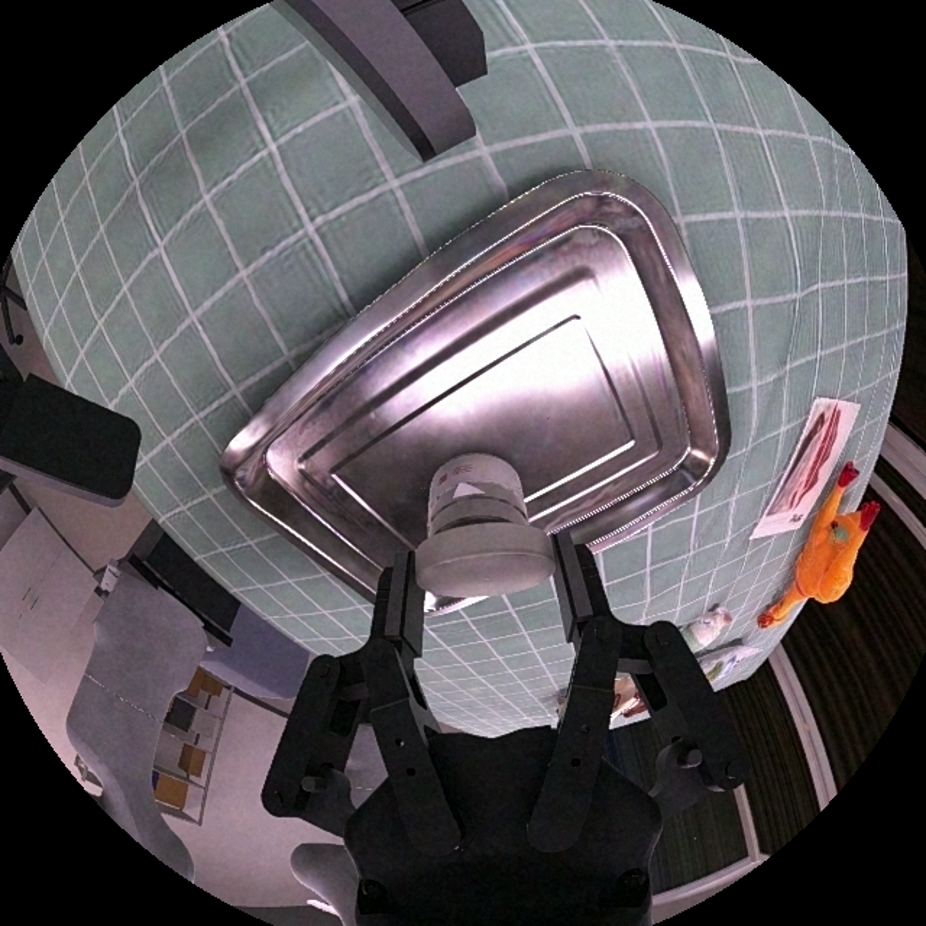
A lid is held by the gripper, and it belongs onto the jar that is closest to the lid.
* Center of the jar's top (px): (479, 552)
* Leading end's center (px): (484, 552)
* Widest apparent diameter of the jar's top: 104 px
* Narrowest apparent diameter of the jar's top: 67 px
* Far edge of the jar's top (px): (481, 582)
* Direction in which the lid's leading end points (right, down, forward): [-0.06, -0.80, 0.59]
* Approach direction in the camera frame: [-0.01, -0.57, 0.82]
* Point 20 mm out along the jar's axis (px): (481, 590)
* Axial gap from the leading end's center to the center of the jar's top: 11.0 mm
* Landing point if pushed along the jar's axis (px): (482, 532)
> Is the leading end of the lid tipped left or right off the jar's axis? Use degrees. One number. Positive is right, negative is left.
-1
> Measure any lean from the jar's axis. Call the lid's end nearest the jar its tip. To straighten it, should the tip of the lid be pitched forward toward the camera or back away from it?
The tip should be pitched back away from the camera.
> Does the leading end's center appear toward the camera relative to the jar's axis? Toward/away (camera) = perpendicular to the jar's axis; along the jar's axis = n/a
Yes
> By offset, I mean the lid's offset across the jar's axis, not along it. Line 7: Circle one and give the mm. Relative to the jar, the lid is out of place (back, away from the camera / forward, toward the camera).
Forward, toward the camera, 12.9 mm
